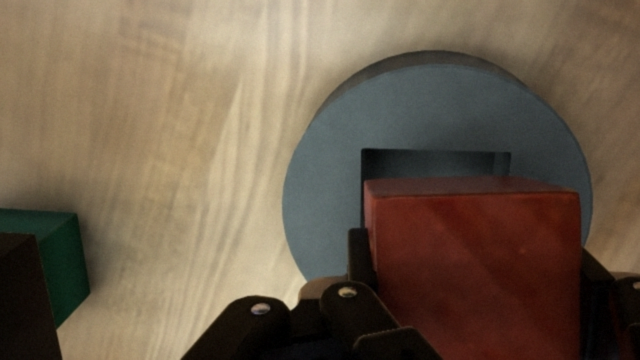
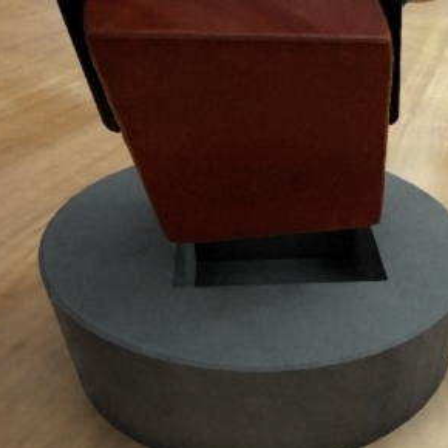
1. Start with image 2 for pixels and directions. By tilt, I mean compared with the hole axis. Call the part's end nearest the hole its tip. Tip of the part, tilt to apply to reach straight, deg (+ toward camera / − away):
16°

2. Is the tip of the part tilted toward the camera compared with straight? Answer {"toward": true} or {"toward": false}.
{"toward": false}

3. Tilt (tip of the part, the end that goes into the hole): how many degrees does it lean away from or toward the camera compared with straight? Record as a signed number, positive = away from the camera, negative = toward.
16°

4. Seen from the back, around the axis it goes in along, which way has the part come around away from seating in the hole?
Counterclockwise

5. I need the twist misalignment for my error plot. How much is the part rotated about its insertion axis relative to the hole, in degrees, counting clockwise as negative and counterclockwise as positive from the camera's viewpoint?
3°

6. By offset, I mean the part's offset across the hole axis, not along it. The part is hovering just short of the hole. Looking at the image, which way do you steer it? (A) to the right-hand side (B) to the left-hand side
A

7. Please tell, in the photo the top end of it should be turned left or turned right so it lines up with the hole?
right

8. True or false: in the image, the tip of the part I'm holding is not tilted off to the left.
True

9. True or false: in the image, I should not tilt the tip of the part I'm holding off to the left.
False

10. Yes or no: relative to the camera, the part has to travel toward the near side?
Yes

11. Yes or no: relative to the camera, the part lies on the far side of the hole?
Yes

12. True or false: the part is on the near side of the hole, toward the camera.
False
